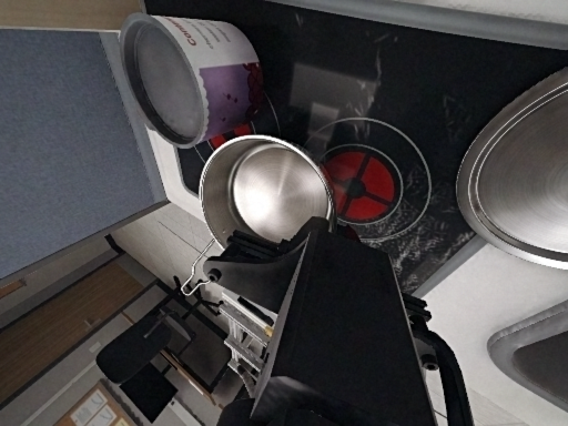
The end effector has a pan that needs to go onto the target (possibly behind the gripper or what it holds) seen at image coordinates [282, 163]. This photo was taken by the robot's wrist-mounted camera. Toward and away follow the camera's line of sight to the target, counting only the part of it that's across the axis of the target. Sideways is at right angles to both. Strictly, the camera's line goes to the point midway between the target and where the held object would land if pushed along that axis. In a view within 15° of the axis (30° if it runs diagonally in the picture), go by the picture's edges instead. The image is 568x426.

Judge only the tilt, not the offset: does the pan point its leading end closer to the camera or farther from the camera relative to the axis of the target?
farther
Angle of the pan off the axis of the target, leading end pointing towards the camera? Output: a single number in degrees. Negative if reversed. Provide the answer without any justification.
-17
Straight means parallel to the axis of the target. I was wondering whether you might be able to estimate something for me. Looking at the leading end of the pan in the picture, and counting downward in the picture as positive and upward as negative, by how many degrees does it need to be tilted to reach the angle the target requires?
-2°
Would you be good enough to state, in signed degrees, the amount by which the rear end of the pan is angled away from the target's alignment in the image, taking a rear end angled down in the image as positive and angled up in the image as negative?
-2°
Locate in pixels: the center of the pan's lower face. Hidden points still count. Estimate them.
(277, 199)
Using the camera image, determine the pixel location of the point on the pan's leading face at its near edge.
(322, 167)
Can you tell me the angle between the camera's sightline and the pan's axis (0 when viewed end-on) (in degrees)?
30 deg
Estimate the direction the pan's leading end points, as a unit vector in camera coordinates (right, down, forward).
[0.36, -0.38, 0.86]
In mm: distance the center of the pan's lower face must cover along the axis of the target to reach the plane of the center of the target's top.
20 mm
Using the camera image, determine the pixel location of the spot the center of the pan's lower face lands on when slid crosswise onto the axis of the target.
(267, 174)
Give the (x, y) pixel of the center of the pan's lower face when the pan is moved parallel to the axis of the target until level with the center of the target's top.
(290, 187)
